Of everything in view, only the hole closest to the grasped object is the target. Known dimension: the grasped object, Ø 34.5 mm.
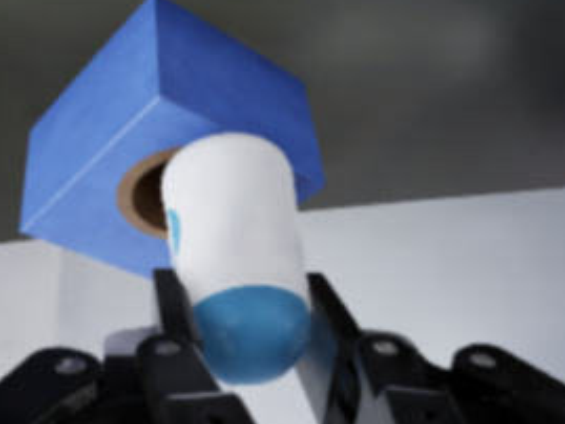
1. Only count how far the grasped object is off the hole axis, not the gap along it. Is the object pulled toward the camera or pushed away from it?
pulled
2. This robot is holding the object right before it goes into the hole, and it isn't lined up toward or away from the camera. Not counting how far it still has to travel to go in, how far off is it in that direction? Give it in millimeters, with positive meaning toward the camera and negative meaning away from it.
+13 mm
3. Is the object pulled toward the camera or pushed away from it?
pulled
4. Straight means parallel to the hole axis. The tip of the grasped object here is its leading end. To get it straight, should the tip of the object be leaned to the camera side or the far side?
Lean it 6° to the camera side.
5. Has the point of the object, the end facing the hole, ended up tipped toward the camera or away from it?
Away from it
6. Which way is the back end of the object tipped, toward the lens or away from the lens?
Toward the lens
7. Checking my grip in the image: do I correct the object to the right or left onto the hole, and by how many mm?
Left, 9 mm
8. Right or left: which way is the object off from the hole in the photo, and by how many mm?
Right, 9 mm
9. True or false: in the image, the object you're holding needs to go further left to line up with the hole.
True
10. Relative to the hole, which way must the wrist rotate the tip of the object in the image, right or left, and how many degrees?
Right, 2 degrees
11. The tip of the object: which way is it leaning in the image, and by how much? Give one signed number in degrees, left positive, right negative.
2°
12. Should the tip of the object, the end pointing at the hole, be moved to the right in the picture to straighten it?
Yes
